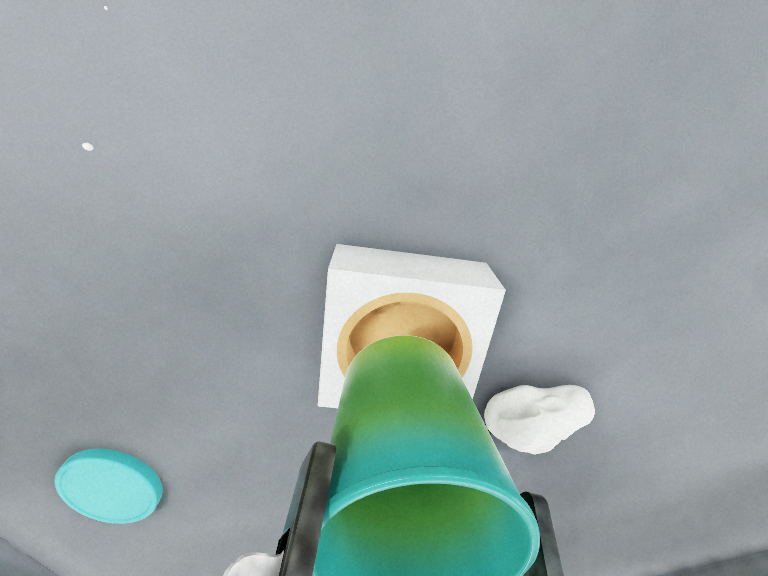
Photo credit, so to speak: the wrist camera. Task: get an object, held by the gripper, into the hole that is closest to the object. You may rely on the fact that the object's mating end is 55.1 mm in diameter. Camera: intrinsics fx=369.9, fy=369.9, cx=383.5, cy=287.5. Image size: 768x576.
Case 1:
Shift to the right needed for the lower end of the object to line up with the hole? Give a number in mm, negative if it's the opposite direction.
+2.8

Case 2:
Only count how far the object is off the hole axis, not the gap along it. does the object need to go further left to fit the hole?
no

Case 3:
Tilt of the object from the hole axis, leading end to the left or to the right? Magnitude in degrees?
Left, 1°

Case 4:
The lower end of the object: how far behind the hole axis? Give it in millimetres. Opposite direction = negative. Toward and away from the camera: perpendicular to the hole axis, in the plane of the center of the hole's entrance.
+1.4

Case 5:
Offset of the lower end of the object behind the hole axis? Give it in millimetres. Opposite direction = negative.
+1.4

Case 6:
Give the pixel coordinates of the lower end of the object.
(401, 380)

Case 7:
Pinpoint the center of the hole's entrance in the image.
(404, 353)

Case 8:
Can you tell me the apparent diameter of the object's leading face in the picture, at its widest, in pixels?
110 px

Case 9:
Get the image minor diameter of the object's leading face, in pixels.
88 px

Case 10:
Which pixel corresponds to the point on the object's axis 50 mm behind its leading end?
(411, 474)

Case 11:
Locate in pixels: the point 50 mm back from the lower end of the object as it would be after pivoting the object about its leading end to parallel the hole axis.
(408, 475)

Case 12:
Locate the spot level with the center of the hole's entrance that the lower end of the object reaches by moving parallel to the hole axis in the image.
(399, 356)
